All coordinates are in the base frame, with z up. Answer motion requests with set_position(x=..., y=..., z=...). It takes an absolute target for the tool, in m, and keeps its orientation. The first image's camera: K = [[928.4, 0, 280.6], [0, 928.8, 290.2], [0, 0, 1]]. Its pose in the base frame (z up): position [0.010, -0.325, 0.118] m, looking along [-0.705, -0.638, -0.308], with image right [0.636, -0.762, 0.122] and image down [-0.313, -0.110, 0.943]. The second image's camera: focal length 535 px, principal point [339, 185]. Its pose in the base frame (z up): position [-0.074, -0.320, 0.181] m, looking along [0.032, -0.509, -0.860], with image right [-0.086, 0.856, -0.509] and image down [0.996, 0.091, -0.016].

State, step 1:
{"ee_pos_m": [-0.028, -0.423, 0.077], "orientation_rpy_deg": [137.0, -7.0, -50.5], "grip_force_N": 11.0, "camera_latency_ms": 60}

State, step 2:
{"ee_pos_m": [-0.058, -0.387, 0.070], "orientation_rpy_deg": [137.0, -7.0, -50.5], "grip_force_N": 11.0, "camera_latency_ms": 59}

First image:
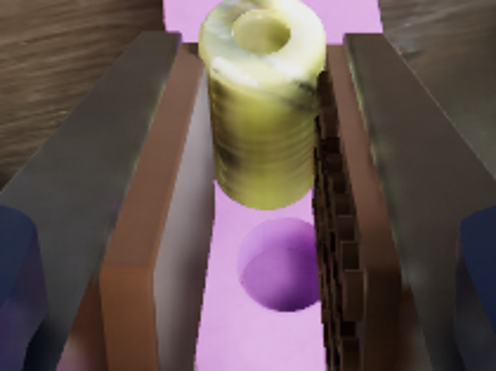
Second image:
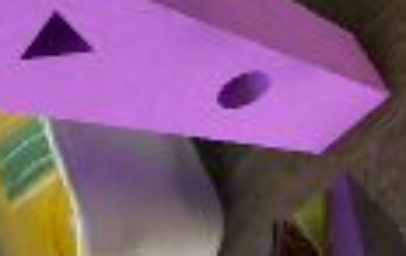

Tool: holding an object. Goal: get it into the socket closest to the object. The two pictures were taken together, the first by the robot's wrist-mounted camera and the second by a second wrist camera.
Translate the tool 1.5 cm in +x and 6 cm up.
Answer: set_position(x=-0.043, y=-0.387, z=0.130)
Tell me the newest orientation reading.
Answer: [137.0, -7.0, -50.5]
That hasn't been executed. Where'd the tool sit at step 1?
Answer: [-0.028, -0.423, 0.077]
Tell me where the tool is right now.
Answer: [-0.058, -0.387, 0.070]
